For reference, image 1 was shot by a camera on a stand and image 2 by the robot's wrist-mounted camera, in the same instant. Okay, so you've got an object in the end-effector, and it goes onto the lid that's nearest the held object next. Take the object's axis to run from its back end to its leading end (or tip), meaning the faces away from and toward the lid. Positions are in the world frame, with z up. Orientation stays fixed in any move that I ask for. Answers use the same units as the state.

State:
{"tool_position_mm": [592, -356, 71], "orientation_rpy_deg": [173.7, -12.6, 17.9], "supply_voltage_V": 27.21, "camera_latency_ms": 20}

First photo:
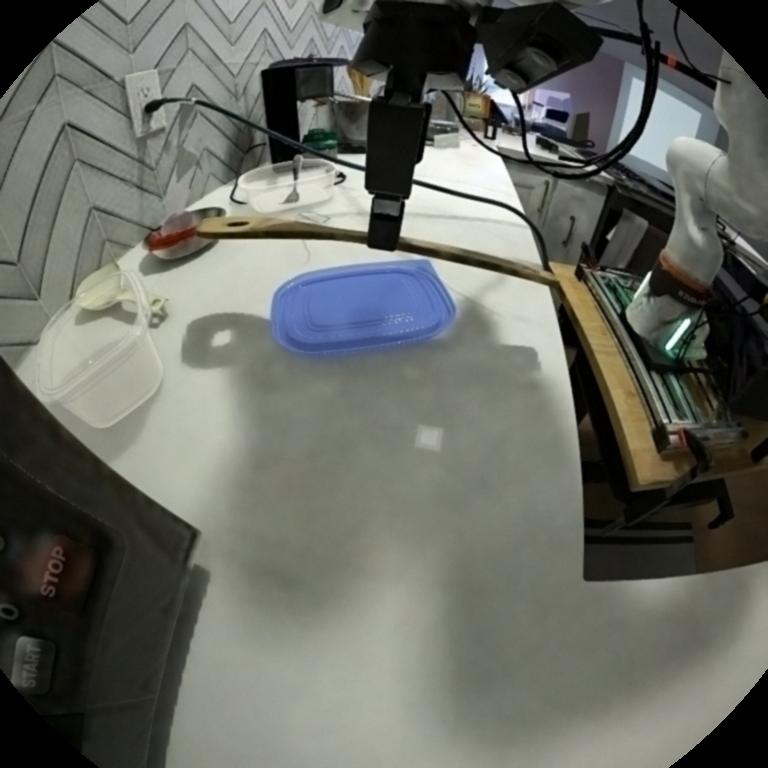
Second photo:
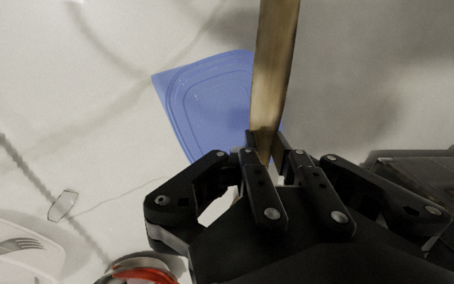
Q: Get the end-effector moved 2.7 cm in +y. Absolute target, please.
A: [592, -329, 71]
